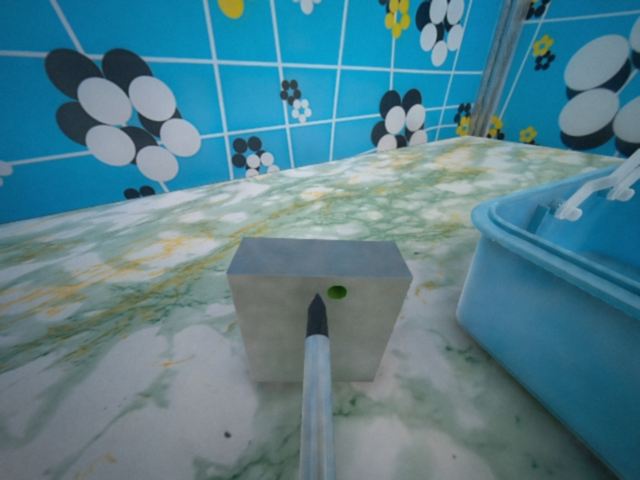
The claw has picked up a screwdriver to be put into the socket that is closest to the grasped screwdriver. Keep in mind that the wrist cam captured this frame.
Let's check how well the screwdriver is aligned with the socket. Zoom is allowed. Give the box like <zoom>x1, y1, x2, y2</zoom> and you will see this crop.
<zoom>230, 230, 370, 370</zoom>
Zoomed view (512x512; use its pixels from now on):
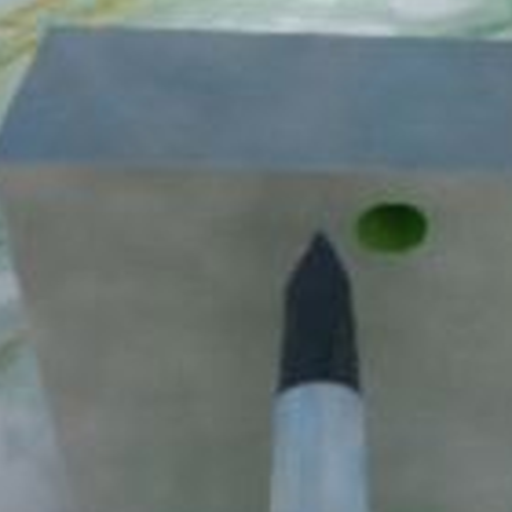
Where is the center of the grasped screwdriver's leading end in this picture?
(319, 234)
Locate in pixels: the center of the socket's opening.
(391, 229)
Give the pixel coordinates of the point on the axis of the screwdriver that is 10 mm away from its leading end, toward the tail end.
(319, 341)
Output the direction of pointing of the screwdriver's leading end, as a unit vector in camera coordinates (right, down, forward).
[-0.01, -0.58, 0.82]
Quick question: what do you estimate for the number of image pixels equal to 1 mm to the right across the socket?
10.8
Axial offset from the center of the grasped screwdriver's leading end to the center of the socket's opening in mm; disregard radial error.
6 mm
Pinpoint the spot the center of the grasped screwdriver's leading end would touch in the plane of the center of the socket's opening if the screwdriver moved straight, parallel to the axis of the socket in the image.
(318, 182)
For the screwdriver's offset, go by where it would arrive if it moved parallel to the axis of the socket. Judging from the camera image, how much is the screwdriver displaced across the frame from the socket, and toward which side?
6 mm toward the left
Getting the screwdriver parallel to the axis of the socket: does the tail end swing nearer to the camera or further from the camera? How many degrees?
1.2° nearer
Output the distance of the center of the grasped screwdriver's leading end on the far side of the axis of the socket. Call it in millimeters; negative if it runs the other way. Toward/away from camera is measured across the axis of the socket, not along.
-6
